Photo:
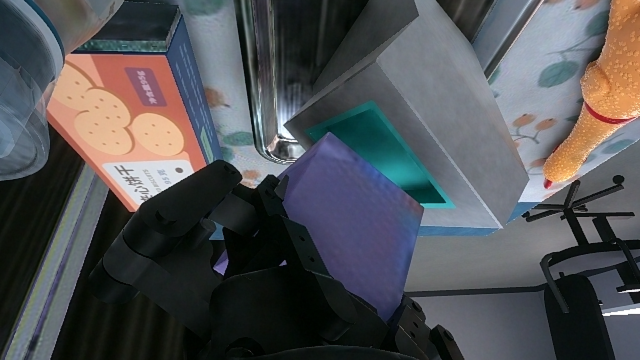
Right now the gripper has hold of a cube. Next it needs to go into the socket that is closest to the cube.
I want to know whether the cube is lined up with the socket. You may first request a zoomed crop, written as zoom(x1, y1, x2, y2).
zoom(190, 40, 510, 360)
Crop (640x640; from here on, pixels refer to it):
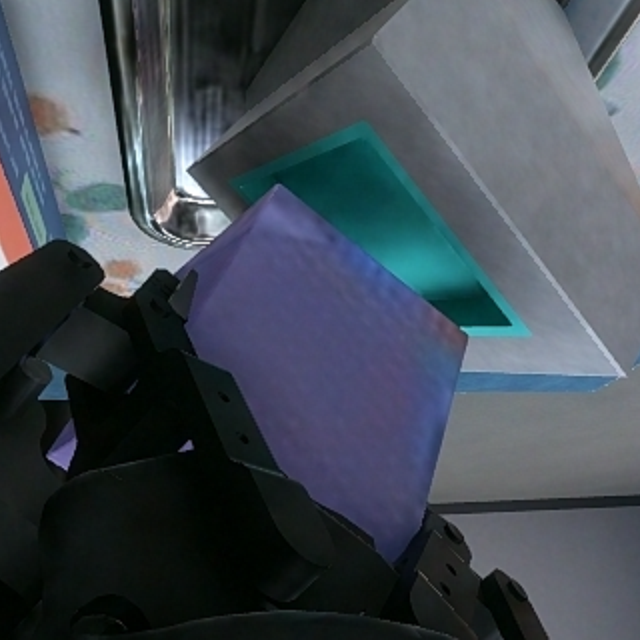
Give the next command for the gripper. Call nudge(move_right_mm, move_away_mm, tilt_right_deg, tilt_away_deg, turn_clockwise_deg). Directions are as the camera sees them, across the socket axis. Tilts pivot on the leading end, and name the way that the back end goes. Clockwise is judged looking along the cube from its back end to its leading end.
nudge(3.1, -4.5, -11, 14, 9)
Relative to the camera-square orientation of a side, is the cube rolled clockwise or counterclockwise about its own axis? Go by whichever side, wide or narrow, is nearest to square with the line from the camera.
Clockwise
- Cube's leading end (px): [303, 304]
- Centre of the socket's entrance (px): [362, 249]
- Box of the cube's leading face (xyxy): [166, 171, 471, 399]
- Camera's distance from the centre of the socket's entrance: 20.7 cm
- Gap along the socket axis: 26 mm
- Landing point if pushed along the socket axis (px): [350, 248]
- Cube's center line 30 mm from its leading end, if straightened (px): [242, 377]
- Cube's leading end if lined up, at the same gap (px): [315, 306]
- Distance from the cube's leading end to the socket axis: 5 mm
